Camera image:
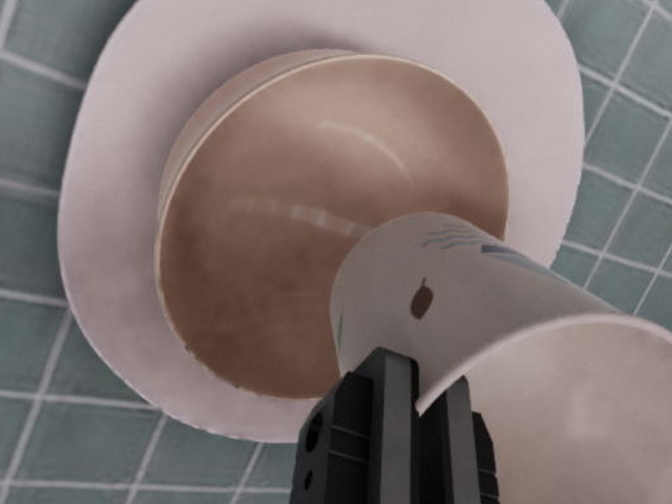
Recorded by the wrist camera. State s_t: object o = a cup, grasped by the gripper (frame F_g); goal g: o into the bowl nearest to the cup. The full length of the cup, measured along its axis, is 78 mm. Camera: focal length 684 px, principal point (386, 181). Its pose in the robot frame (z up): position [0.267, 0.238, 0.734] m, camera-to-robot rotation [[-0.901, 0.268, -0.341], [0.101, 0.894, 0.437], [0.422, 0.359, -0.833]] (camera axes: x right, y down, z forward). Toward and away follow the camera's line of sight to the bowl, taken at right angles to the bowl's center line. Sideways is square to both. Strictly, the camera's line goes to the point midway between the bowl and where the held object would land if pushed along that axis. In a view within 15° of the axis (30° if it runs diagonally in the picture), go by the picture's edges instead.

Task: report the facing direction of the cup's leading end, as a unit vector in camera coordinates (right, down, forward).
[-0.29, -0.32, 0.90]
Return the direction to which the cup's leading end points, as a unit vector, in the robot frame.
[-0.13, 0.07, -0.99]
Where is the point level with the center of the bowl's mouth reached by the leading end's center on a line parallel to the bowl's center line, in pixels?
(381, 256)
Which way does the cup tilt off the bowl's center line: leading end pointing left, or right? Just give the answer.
right
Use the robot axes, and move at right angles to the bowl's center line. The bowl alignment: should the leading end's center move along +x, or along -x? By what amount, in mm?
+x, 8.9 mm
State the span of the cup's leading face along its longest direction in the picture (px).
176 px
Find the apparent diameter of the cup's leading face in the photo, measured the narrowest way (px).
146 px
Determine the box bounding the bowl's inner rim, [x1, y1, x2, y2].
[160, 58, 507, 398]
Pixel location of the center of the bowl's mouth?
(352, 242)
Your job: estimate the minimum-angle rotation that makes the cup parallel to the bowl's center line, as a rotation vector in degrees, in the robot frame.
[-4, -7, 0]
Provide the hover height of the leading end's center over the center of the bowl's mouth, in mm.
23.1 mm
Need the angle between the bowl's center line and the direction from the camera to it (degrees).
35°
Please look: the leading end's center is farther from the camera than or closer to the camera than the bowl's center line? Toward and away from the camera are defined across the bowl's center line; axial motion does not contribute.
farther
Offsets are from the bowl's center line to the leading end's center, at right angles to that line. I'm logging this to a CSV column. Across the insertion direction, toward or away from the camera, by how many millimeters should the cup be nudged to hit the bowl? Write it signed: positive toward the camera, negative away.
11.7
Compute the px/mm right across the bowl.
3.3
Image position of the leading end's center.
(415, 292)
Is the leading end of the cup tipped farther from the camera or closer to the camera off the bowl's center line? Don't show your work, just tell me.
farther
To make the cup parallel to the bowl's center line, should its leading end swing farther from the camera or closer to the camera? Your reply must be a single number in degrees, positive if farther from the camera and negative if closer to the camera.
-7
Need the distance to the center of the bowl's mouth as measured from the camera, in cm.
21.1 cm
